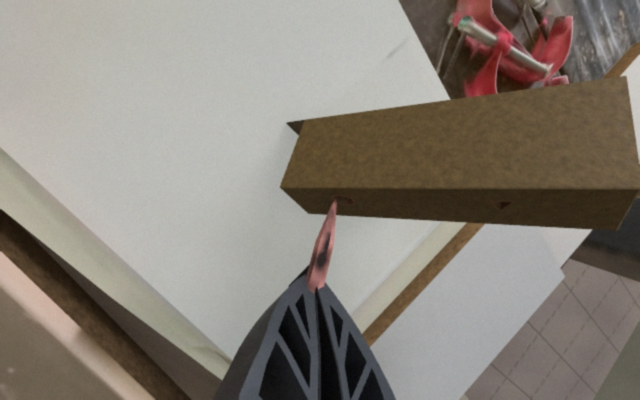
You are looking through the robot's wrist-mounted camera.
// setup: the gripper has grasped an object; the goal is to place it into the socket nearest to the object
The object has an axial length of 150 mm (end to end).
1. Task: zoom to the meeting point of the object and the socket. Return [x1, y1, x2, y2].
[280, 160, 390, 270]
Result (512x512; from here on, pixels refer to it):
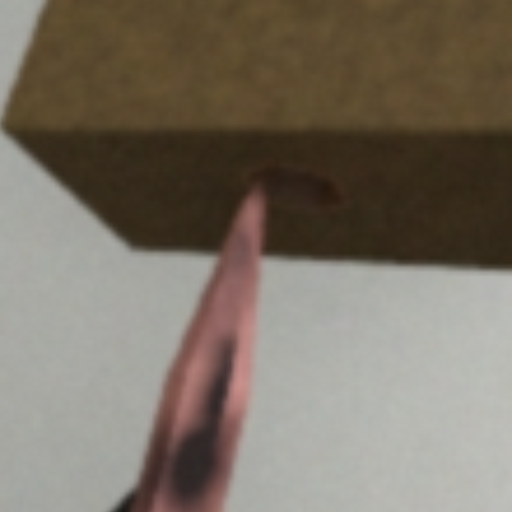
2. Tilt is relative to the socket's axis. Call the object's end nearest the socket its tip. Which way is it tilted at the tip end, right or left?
left
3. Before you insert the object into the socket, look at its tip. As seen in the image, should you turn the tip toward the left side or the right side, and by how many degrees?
The right side, 2 degrees
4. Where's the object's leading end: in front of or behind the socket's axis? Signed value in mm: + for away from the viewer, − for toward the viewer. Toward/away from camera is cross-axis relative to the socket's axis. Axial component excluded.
-4.3
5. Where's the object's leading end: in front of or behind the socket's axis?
In front
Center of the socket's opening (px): (295, 188)
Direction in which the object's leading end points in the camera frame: [0.24, -0.88, 0.41]
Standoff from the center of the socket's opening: 1.8 mm
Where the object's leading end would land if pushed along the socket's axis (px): (265, 159)
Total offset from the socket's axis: 5.4 mm
